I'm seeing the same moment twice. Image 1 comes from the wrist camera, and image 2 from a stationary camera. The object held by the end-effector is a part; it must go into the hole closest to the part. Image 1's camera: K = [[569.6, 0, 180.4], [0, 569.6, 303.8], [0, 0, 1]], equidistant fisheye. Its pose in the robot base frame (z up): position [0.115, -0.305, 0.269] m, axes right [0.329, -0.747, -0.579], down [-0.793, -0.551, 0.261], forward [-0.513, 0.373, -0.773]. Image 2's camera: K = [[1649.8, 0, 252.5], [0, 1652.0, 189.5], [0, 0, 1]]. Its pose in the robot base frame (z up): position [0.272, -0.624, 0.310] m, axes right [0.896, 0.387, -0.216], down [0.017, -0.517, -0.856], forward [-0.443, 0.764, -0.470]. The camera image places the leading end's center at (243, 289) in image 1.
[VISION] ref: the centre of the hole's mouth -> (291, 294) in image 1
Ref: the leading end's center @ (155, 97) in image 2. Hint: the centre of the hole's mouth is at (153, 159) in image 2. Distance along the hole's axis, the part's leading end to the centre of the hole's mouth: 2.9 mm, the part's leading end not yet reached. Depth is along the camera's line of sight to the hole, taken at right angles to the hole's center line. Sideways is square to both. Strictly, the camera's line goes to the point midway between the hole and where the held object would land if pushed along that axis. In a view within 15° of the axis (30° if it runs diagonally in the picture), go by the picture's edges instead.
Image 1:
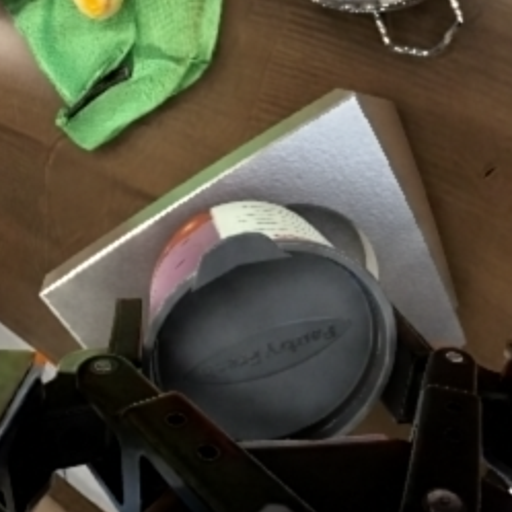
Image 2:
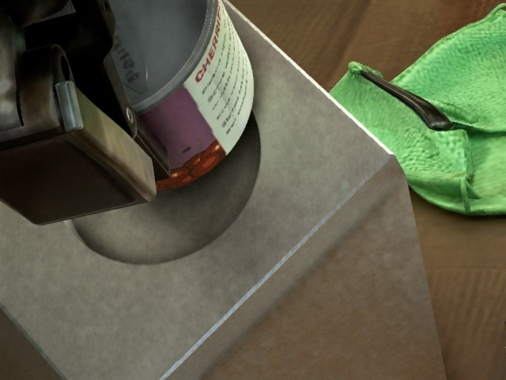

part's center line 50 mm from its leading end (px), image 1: (272, 365)
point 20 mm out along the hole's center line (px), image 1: (307, 320)
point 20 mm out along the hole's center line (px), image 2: (130, 135)
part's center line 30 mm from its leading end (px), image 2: (121, 54)
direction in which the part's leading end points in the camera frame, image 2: [0.26, 0.35, 0.90]
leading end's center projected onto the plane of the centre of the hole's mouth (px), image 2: (158, 101)
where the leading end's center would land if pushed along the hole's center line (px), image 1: (241, 285)

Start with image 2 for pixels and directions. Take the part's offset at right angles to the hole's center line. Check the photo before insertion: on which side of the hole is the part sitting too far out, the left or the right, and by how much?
The right, 1.0 mm

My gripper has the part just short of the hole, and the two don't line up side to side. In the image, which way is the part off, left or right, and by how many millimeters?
Right, 1.0 mm

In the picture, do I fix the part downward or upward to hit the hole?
Fix it downward in the picture.

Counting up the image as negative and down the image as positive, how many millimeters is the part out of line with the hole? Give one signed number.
-18.3 mm

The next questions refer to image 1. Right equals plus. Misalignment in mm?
-13.8 mm

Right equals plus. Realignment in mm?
13.8 mm
